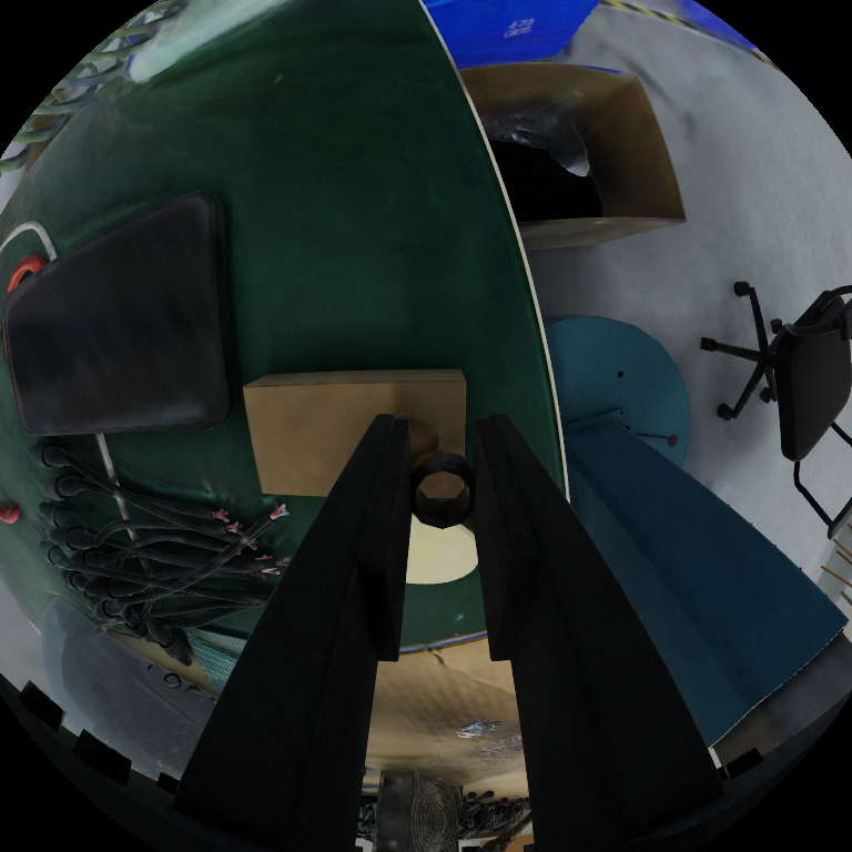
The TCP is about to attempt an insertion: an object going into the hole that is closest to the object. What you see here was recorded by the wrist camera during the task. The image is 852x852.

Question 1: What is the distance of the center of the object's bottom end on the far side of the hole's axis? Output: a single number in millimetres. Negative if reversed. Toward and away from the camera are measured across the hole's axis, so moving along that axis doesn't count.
2.9
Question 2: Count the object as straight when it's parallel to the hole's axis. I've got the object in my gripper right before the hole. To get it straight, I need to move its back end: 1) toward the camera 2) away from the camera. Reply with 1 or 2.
2
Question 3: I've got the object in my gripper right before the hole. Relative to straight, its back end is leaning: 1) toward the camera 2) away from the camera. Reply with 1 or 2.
1
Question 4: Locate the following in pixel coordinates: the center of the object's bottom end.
(441, 480)
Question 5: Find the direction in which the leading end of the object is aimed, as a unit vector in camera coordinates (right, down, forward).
[0.03, -0.17, 0.98]
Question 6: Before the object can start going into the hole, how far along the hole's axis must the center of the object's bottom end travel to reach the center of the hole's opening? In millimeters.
12.0 mm
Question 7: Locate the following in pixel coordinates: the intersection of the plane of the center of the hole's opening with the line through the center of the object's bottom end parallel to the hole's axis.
(440, 458)
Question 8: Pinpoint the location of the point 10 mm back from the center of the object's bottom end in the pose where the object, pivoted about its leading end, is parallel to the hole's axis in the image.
(443, 502)
